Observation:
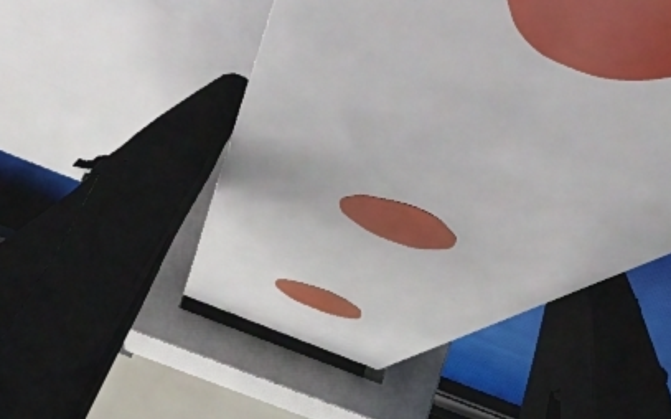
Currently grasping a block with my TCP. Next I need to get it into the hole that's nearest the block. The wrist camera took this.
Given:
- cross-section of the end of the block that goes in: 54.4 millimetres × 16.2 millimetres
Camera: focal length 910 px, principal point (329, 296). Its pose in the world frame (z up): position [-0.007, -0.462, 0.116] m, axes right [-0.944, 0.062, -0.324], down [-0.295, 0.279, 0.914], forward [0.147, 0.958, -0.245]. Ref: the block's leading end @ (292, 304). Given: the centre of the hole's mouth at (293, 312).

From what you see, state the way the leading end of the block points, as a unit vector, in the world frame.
[0.29, 0.96, 0.00]

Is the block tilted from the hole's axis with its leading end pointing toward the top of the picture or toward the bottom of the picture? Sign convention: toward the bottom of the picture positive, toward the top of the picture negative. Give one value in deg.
0

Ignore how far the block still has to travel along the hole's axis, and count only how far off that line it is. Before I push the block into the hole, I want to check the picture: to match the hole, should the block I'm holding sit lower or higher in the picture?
lower

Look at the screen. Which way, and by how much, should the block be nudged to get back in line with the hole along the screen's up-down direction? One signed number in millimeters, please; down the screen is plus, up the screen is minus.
+1 mm

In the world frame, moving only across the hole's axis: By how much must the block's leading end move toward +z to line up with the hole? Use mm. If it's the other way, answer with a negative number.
+1

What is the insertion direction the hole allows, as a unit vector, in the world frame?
[0.28, 0.96, 0.00]

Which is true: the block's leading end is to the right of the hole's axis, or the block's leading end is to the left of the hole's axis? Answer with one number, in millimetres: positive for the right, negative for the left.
-1

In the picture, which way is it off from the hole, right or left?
left

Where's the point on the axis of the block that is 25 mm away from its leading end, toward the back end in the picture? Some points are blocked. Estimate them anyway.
(310, 286)

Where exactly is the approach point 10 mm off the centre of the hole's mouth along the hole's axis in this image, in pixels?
(300, 306)

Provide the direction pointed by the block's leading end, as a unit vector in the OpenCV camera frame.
[-0.21, 0.18, 0.96]

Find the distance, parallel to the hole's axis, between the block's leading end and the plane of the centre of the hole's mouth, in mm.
Can't tell exactly when looking along the axis: roughly 2 to 27 mm. A side view would settle it.

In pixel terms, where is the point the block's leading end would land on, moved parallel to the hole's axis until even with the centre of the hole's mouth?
(289, 307)

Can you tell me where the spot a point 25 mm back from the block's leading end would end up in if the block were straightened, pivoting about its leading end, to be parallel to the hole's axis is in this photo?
(310, 285)
